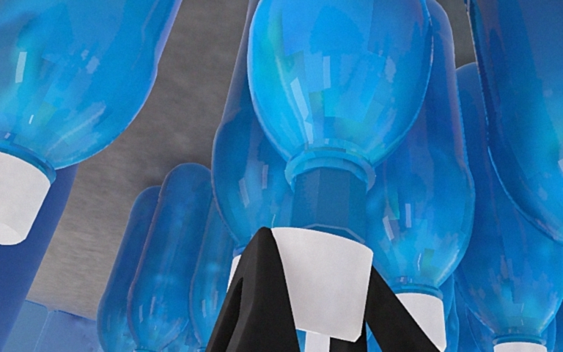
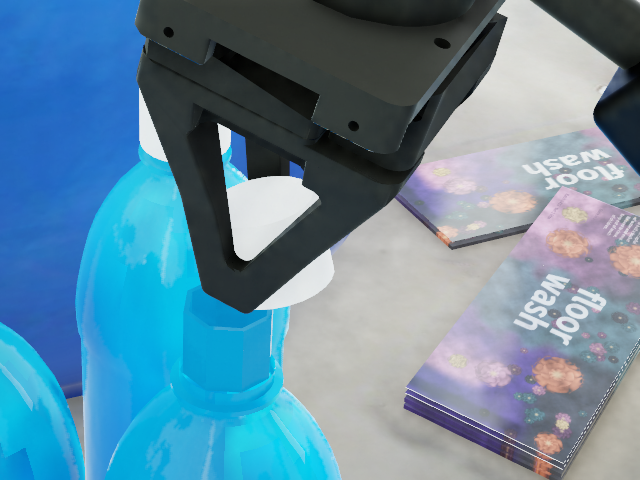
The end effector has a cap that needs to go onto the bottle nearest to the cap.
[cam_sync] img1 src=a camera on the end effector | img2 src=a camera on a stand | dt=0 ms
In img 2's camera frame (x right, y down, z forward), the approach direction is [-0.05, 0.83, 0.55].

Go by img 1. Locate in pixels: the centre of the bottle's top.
[325, 242]

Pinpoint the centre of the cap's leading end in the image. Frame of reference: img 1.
[319, 243]

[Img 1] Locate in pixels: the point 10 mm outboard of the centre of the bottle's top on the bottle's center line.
[323, 271]

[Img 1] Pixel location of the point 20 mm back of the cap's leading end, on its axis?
[305, 314]

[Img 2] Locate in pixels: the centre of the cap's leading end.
[278, 279]

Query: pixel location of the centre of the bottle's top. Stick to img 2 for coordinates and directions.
[229, 304]

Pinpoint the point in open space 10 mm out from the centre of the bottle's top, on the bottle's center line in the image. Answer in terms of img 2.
[229, 273]

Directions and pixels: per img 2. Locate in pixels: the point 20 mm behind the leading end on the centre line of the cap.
[263, 214]

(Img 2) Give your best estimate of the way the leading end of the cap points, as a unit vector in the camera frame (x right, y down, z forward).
[0.19, 0.87, 0.46]

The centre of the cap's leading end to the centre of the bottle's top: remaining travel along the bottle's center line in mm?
6.7 mm

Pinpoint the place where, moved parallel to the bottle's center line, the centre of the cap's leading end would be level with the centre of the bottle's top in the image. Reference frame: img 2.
[277, 299]

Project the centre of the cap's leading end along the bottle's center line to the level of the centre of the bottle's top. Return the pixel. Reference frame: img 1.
[320, 222]

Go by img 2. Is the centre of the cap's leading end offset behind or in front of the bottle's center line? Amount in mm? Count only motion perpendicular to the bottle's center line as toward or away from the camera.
behind, 2.8 mm

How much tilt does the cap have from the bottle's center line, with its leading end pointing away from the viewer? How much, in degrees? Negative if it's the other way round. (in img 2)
-6

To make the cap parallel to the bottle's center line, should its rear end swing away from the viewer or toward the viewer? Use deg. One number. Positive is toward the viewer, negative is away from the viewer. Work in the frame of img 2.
6
